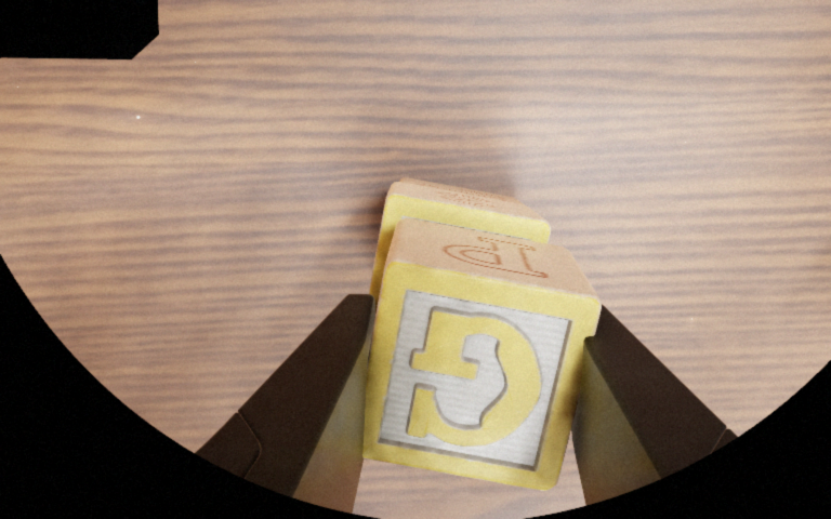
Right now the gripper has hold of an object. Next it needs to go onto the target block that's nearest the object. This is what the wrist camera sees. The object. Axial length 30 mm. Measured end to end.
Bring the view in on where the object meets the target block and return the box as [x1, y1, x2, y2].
[300, 70, 690, 460]
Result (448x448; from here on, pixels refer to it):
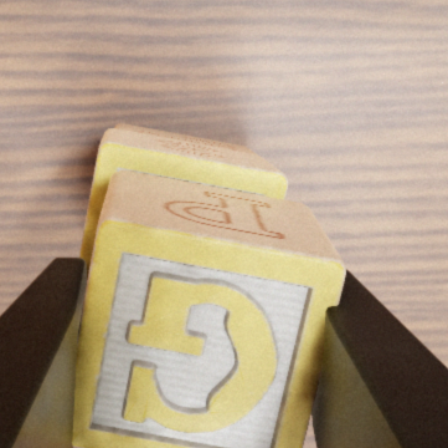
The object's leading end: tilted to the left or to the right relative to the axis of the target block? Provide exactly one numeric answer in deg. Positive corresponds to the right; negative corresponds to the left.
2
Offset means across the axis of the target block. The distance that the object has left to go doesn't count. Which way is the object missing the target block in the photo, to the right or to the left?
It's missing it to the right.
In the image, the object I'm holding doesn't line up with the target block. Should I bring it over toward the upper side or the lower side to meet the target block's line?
upper
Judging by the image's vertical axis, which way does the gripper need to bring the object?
Up
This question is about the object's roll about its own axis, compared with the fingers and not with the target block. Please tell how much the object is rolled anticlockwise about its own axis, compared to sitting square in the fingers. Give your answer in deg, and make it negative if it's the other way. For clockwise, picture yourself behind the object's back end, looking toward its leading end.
-9
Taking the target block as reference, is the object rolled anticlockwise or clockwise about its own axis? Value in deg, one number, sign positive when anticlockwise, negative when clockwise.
0
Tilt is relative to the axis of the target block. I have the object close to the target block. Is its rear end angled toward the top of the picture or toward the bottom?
Bottom
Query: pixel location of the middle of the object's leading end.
(192, 280)
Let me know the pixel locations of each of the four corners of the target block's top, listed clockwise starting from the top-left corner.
(98, 138), (292, 173), (252, 360), (65, 326)
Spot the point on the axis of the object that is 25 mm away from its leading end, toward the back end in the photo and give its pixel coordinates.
(198, 341)
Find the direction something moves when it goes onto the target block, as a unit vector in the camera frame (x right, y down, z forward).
[0.00, -0.16, 0.99]
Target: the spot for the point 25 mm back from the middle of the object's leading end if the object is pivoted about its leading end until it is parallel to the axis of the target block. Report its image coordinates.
(205, 326)
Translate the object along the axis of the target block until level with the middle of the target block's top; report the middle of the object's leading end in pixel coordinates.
(190, 273)
